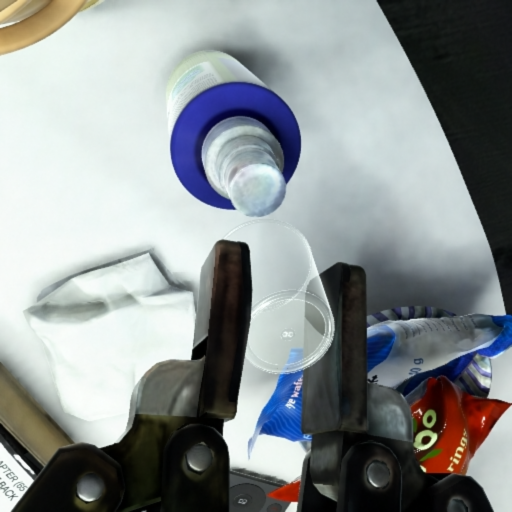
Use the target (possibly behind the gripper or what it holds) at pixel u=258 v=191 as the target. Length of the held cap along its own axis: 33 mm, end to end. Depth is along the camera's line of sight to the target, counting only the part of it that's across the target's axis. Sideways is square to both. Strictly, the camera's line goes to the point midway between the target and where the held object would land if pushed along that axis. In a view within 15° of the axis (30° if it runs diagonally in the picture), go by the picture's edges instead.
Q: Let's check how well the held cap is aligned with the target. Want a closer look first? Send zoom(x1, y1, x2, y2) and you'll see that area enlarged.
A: zoom(120, 90, 370, 340)
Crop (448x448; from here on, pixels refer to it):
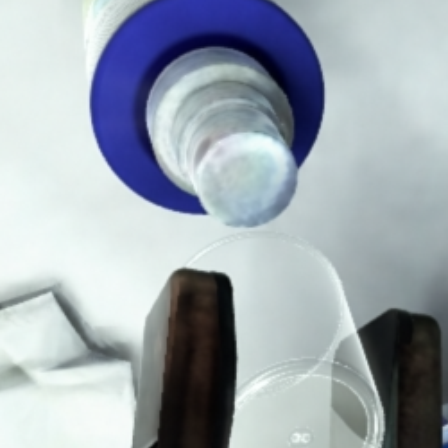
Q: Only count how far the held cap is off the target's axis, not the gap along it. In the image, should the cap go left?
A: No
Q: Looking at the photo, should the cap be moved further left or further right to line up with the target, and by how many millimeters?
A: Further right, 7.8 mm
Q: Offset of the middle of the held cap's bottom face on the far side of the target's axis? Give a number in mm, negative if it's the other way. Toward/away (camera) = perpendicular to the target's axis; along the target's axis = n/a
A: 8.3
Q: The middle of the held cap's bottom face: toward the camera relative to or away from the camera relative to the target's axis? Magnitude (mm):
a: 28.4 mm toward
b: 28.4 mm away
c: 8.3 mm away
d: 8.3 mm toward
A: c
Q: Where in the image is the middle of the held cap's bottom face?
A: (253, 316)
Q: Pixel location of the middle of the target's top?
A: (248, 182)
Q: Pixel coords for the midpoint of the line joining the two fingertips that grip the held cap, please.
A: (290, 312)
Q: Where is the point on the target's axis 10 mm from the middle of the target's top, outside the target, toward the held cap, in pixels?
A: (258, 201)
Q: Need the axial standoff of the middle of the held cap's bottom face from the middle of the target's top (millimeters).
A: 30.1 mm
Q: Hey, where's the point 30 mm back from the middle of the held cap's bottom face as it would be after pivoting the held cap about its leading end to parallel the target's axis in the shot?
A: (295, 422)
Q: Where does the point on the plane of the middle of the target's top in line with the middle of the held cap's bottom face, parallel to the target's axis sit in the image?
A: (224, 241)
